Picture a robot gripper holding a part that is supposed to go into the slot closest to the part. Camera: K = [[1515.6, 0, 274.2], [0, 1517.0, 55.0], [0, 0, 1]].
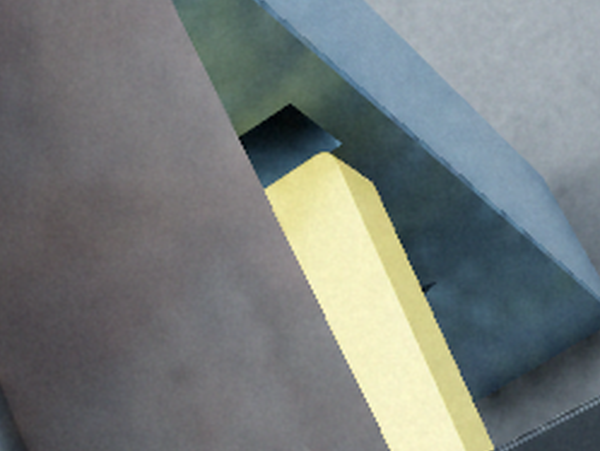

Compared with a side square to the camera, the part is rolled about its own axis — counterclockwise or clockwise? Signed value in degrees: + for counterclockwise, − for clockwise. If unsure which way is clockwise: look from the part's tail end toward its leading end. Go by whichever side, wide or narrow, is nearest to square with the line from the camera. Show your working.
Across its leading end, its midline runs from [177, 269] to [349, 159]
Square to the camera, that would run from [162, 256] to [360, 174]
So it's rolled about 21° counterclockwise
=> 21
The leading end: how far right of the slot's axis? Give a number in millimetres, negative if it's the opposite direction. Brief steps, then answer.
Leading end at [261, 215], slot at [216, 189]
Gap along the axis ≈ 2.4 mm
Pushed straight in, it lands at [254, 199]
Its miss has a component of 31.9 px right
Scale that way ≈ 8.75 px/mm
Offset = 31.9 / 8.75 = 3.6 mm
=> 3.6
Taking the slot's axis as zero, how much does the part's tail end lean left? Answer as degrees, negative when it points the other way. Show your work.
Leading end at [261, 215]
10 mm back along its center line: [291, 289]
If it were straight, that would be at [292, 288]
The difference has a component of 1.0 px left
At about 8.98 px/mm, that's 1.0 / 8.98 = 0.1 mm
Its tail end leans asin(0.1 / 10) = 1° that way, so its leading end points right
=> 1
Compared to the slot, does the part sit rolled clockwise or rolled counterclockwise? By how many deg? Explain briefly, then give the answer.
Across its leading end, its midline runs from [177, 269] to [349, 159]
Matched to the slot, that would run from [176, 269] to [350, 160]
So it's rolled about 2° counterclockwise
=> counterclockwise, 2°
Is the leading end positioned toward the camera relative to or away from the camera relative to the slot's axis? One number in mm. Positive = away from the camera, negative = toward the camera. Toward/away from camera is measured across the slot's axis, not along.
5.3
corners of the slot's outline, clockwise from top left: [87, 236], [290, 103], [342, 143], [148, 268]
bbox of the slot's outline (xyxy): [87, 103, 342, 268]
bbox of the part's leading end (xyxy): [154, 146, 368, 280]
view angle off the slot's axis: 59°
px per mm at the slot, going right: 8.9
